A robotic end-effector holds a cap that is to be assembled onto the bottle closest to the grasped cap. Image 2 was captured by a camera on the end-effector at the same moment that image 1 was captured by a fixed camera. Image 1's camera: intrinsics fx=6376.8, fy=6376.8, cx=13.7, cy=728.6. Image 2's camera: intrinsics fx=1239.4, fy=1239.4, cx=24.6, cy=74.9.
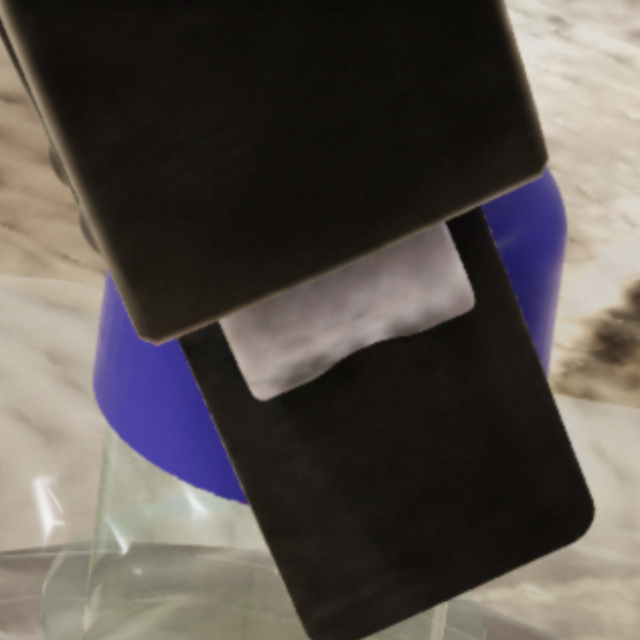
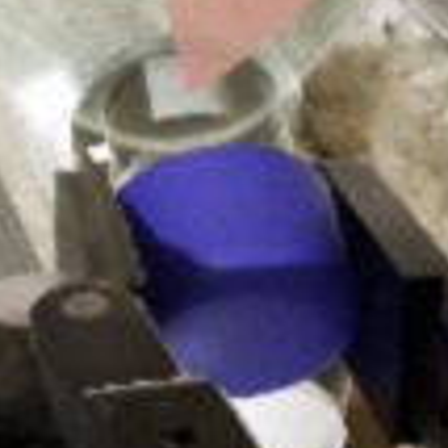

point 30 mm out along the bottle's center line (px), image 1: (334, 72)
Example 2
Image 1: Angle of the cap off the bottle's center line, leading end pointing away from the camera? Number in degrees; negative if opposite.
-0.7
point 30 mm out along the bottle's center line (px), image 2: (247, 384)
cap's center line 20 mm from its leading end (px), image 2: (242, 347)
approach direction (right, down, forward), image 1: [-0.09, 0.82, 0.56]
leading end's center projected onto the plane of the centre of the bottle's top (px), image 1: (309, 444)
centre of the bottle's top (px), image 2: (207, 192)
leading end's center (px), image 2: (215, 220)
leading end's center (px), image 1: (315, 404)
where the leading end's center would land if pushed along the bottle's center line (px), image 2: (211, 201)
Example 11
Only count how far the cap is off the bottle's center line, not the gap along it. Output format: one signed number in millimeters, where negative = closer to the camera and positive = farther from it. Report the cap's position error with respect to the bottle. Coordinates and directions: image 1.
1.3
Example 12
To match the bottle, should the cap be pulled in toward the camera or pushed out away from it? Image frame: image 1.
Pulled in
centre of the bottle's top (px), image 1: (285, 451)
